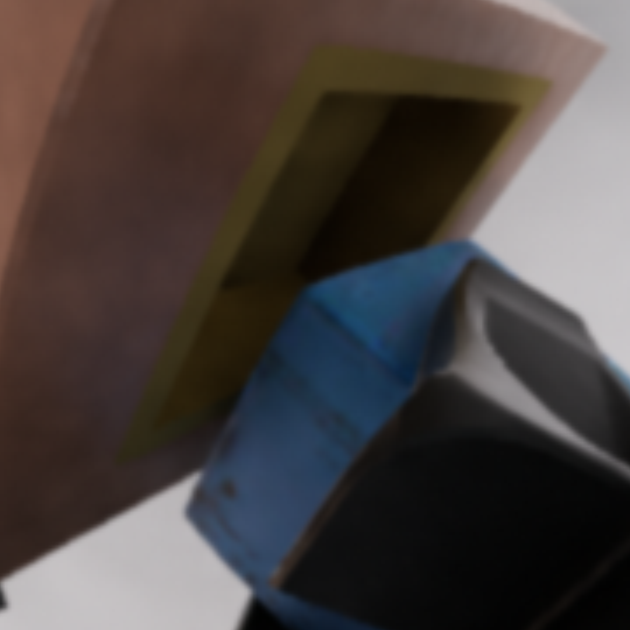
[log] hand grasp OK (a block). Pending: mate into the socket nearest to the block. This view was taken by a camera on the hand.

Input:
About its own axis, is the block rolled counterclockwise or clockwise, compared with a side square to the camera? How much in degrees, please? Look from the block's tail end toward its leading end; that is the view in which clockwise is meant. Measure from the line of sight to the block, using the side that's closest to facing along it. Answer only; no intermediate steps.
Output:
35° counterclockwise
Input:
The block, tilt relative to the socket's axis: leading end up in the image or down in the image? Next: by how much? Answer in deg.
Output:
1° down
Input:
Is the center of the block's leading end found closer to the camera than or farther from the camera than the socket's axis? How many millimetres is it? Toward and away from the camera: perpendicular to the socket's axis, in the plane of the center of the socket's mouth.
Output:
22 mm farther
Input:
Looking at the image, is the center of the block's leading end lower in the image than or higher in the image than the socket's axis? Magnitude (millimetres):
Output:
16 mm lower
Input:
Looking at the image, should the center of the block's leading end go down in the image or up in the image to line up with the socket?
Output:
up
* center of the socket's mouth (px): (350, 249)
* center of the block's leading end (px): (327, 366)
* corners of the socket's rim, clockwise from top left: (324, 89), (525, 104), (364, 337), (151, 431)
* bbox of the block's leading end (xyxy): [177, 233, 469, 515]
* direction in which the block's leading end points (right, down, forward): [-0.72, -0.68, 0.14]
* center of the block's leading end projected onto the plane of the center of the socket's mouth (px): (314, 353)
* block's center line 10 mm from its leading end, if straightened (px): (369, 407)
